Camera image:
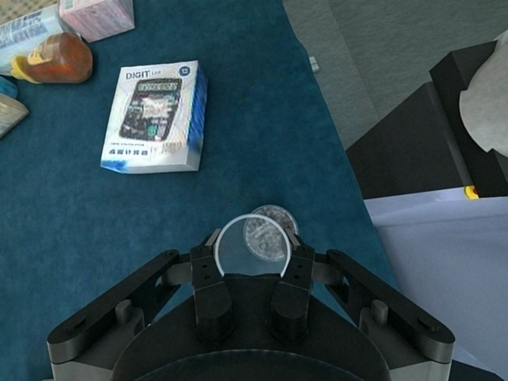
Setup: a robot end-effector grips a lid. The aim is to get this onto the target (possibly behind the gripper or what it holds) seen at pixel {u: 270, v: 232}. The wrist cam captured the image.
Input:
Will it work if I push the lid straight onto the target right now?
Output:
No. Swing the lid's tail end 7° left and 4° up in the image, pivoting on its leading end. Move the lid 13.8 mm right and 9.2 mm up in the image. Then guide it straight on.
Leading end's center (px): (252, 249)
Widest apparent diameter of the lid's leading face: 73 px
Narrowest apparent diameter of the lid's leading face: 71 px
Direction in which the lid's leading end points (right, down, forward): [0.00, 0.06, 1.00]

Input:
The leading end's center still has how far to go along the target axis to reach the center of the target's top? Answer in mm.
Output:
Unclear from nearly end-on: about 29 to 46 mm. A side view would settle it.
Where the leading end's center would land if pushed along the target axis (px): (257, 241)
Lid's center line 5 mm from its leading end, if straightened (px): (251, 250)
